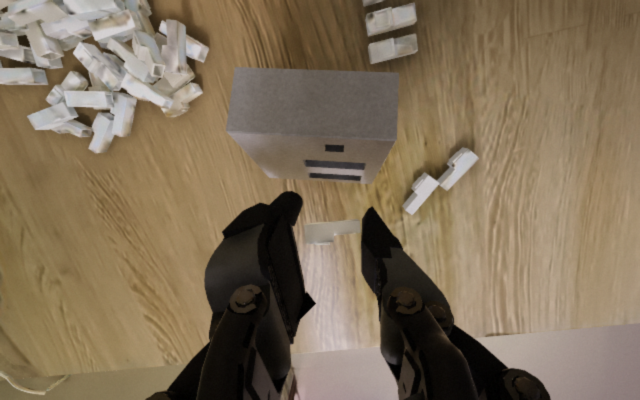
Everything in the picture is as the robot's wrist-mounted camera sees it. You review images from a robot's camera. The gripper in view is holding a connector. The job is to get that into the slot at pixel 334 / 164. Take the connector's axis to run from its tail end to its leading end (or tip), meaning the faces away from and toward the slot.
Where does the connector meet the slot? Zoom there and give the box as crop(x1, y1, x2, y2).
crop(260, 110, 390, 240)
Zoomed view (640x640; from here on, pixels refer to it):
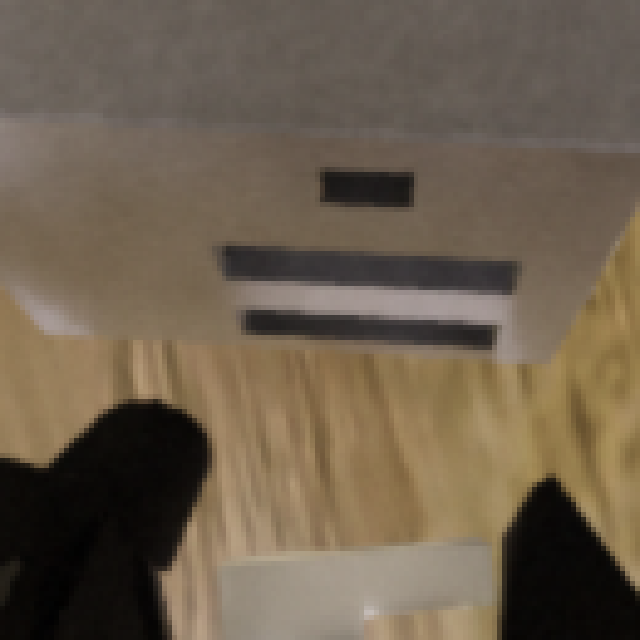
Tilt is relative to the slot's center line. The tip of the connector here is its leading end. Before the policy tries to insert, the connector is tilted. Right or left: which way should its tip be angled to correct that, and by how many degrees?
Right, 9 degrees
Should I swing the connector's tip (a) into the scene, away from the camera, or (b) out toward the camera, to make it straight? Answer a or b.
a
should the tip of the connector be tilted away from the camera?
yes
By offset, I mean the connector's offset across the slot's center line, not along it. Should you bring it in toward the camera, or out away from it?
In toward the camera
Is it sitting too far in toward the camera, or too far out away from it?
Too far out away from it
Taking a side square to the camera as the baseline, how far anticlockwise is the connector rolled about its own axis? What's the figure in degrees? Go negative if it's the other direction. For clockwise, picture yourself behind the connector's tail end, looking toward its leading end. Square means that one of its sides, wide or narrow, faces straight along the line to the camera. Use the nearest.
0
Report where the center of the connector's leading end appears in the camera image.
[352, 550]
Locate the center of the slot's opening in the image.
[366, 270]
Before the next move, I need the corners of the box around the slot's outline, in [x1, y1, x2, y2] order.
[210, 244, 524, 295]
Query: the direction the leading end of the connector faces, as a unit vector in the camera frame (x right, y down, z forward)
[-0.09, -1.00, 0.02]
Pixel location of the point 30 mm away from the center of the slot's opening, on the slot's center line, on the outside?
[342, 611]
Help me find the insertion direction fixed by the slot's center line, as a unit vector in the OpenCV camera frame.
[0.08, -0.98, 0.17]
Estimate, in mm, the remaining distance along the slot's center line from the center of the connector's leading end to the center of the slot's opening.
23.3 mm
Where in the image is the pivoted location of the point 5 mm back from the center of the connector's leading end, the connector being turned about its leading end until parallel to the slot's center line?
[349, 601]
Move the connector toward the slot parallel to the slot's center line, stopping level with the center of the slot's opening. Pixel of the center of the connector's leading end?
[369, 317]
